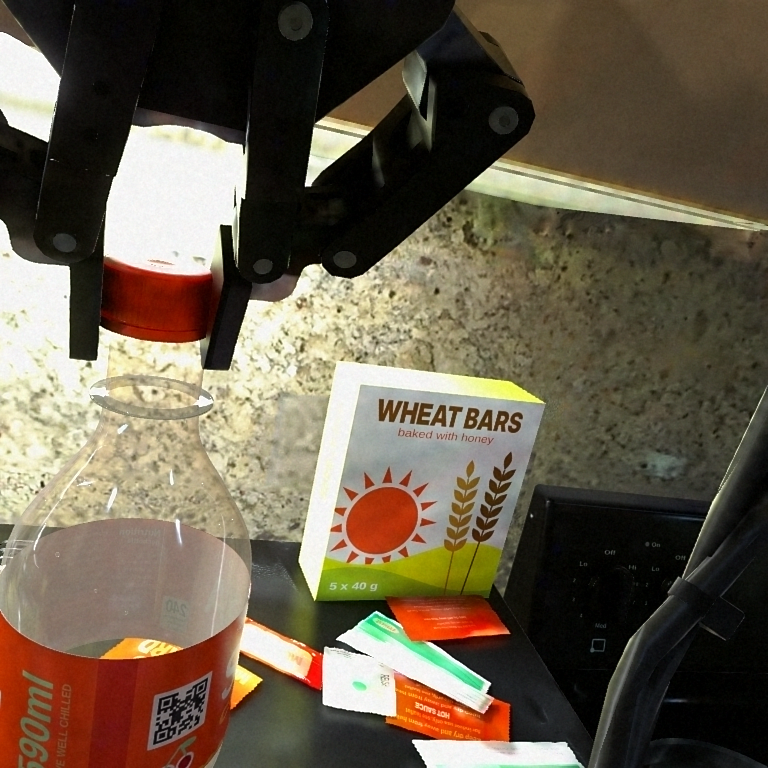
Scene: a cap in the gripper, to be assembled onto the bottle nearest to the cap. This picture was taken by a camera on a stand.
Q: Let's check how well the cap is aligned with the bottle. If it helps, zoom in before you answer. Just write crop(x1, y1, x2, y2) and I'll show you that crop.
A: crop(30, 220, 320, 510)
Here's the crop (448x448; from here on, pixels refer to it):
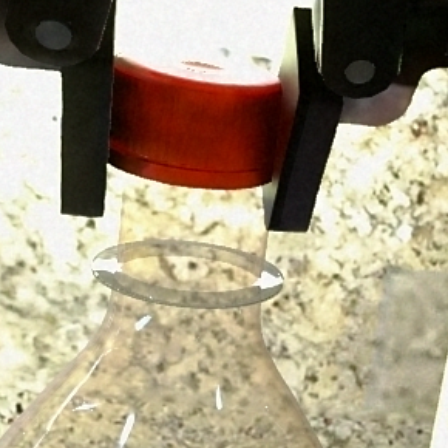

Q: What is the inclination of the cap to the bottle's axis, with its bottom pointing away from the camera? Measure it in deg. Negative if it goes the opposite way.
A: +3

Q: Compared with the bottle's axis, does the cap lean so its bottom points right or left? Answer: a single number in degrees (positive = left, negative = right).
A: 0

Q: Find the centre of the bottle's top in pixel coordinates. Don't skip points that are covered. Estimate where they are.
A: (191, 266)

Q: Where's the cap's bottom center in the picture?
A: (190, 162)

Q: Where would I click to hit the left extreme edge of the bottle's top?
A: (92, 257)

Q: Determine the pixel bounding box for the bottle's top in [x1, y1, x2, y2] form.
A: [91, 237, 284, 299]

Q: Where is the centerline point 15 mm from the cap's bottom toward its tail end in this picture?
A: (200, 78)

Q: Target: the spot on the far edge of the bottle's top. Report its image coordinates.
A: (193, 239)

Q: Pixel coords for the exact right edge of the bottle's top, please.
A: (284, 275)

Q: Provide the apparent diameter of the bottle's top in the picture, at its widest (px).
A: 193 px

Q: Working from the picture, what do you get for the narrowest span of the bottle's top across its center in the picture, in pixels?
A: 60 px

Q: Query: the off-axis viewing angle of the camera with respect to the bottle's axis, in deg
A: 71 deg

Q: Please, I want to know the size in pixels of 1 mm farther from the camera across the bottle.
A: 1.8

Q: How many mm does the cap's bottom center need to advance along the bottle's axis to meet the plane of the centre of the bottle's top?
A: 19 mm

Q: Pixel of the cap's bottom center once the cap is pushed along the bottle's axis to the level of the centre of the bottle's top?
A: (179, 265)
